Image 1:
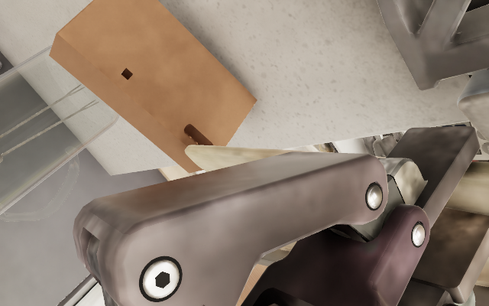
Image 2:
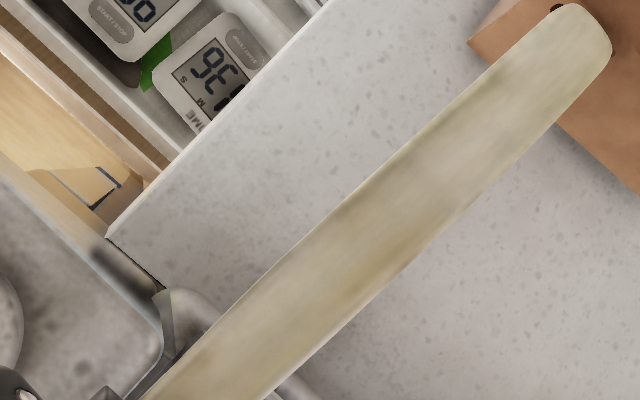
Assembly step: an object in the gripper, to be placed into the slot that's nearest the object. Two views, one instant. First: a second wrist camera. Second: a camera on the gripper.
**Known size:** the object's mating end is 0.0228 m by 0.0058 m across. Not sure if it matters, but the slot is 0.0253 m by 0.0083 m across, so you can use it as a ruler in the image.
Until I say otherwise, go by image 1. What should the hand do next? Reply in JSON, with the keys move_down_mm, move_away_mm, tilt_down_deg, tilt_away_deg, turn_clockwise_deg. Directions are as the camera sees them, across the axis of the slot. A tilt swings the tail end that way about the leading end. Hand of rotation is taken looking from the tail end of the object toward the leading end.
{"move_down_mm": -11.2, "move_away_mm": 12.2, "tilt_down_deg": -11, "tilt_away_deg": 0, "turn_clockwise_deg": 0}
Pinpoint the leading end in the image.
(193, 157)
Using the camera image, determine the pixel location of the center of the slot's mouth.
(199, 138)
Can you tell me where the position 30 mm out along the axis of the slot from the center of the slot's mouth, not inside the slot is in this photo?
(219, 130)
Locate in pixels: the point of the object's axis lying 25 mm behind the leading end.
(212, 159)
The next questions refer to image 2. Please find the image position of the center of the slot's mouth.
(582, 31)
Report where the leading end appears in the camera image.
(594, 23)
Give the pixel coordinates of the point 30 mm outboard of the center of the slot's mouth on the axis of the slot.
(527, 102)
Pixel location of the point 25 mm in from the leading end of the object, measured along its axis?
(540, 75)
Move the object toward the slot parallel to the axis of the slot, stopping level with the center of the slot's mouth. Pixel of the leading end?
(606, 8)
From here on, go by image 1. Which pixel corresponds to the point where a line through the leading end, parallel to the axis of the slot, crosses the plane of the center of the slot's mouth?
(189, 158)
